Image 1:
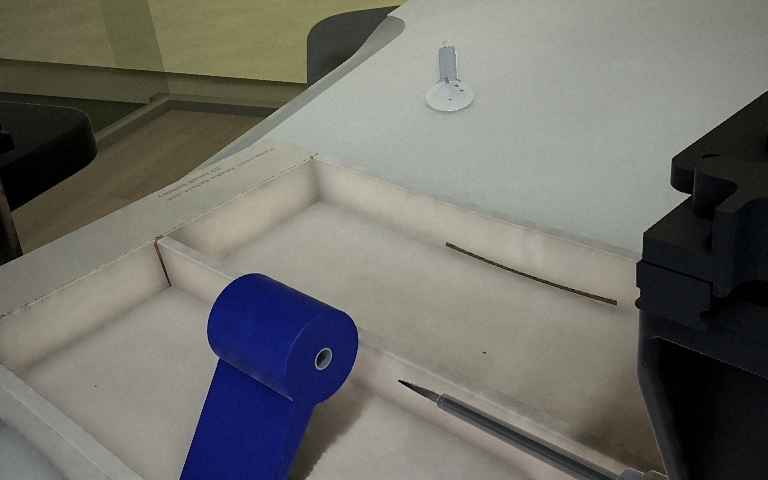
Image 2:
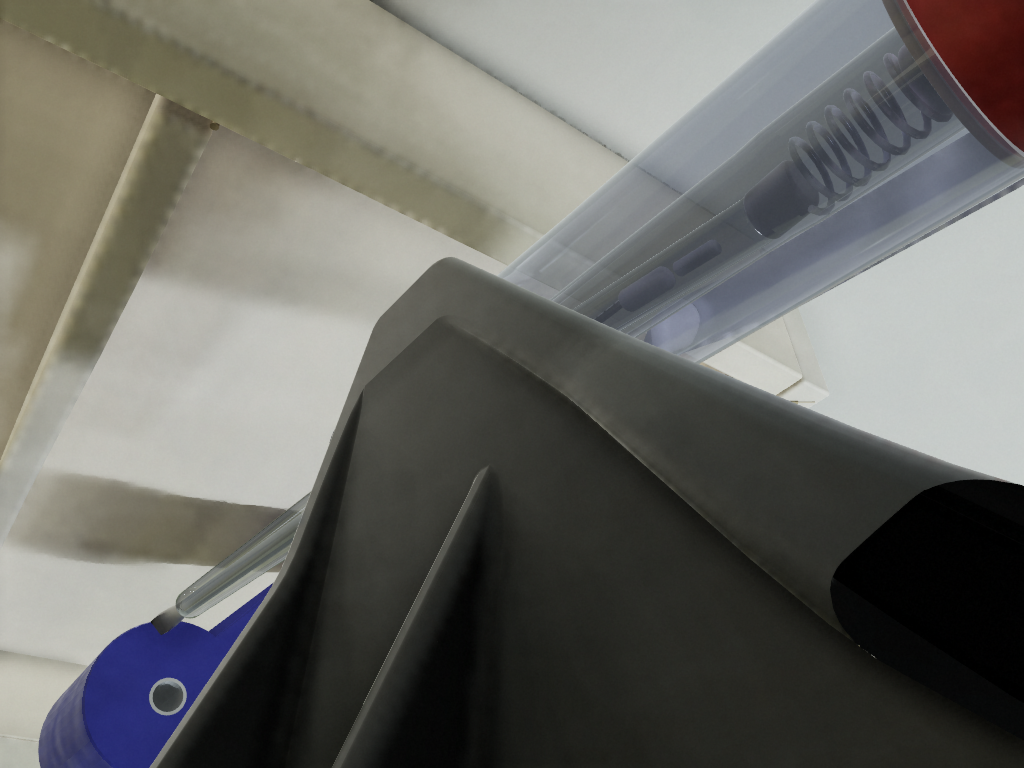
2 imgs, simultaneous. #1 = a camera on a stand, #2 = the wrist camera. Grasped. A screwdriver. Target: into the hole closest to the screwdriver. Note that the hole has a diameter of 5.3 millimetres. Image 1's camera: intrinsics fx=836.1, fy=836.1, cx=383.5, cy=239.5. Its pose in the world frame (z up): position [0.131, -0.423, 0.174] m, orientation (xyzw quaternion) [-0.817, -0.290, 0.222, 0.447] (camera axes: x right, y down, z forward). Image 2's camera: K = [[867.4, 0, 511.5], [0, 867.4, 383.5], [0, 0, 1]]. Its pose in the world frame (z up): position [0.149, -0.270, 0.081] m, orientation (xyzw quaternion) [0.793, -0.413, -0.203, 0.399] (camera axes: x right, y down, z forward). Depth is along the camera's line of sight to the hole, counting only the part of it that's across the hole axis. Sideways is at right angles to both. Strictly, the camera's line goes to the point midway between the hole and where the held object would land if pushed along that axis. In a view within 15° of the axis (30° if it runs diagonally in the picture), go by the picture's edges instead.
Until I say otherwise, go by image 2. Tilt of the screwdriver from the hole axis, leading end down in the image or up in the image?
up
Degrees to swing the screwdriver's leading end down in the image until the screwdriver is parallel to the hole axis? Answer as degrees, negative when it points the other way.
4
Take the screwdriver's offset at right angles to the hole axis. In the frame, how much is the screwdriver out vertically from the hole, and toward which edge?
4.1 mm, toward the top edge
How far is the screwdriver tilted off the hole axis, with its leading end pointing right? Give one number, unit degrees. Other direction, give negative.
-2
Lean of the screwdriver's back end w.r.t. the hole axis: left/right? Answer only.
right
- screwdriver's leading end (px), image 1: [401, 380]
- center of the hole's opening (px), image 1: [323, 358]
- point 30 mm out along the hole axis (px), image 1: [405, 402]
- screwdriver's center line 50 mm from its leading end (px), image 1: [558, 458]
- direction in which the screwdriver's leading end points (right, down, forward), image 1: [-0.70, -0.24, 0.68]
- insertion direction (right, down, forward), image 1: [-0.73, -0.28, 0.62]
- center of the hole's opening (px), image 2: [168, 696]
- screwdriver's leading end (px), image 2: [157, 627]
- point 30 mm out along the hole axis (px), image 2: [229, 646]
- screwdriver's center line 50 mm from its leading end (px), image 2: [294, 529]
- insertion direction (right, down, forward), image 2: [-0.58, 0.49, 0.65]
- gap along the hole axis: 20.0 mm
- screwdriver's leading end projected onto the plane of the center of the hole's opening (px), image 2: [121, 662]
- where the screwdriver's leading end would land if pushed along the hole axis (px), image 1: [348, 353]
